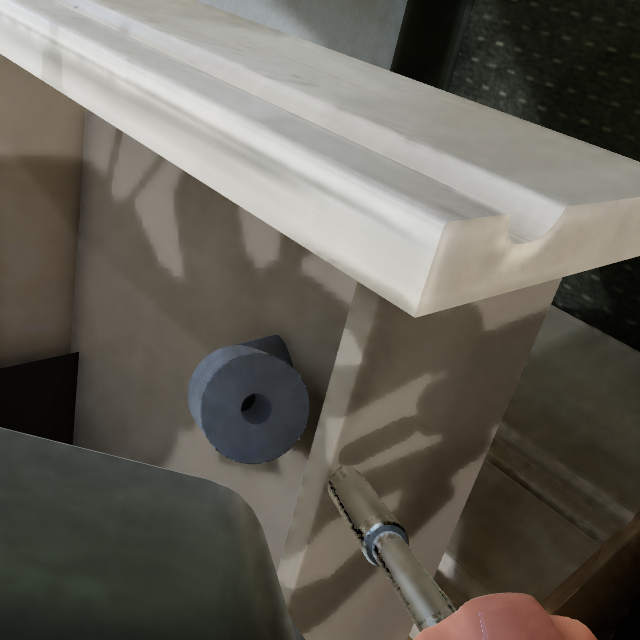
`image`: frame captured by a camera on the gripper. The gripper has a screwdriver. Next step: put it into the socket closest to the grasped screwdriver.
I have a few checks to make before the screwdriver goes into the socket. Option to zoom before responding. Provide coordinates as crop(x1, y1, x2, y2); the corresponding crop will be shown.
crop(220, 380, 410, 570)
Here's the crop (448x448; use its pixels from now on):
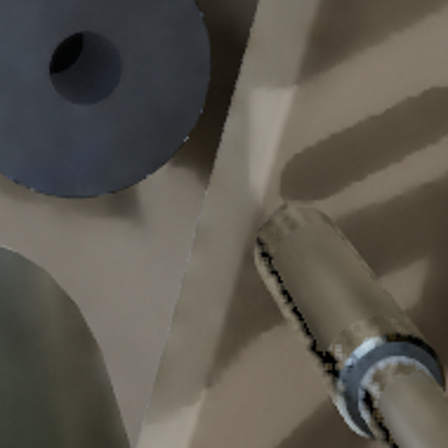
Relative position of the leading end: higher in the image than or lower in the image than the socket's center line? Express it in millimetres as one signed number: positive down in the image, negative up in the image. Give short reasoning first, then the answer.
Leading end at [274, 215], socket at [86, 68]
Gap along the axis ≈ 100.3 mm
Pushed straight in, it lands at [84, 67]
Its miss has a component of 0.7 px up in the image
Scale that way ≈ 5.83 px/mm
Offset = 0.7 / 5.83 = 0.1 mm
Answer: -0.1
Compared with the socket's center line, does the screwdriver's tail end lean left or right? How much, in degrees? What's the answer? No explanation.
Left, 6 degrees
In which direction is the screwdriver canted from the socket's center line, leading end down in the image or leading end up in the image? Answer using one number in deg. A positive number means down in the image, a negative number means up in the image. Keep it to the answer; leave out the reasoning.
-3
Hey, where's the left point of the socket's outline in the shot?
[49, 70]
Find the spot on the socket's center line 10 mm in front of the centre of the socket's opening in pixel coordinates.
[98, 78]
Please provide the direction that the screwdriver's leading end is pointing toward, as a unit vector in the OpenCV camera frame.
[-0.19, -0.10, 0.98]
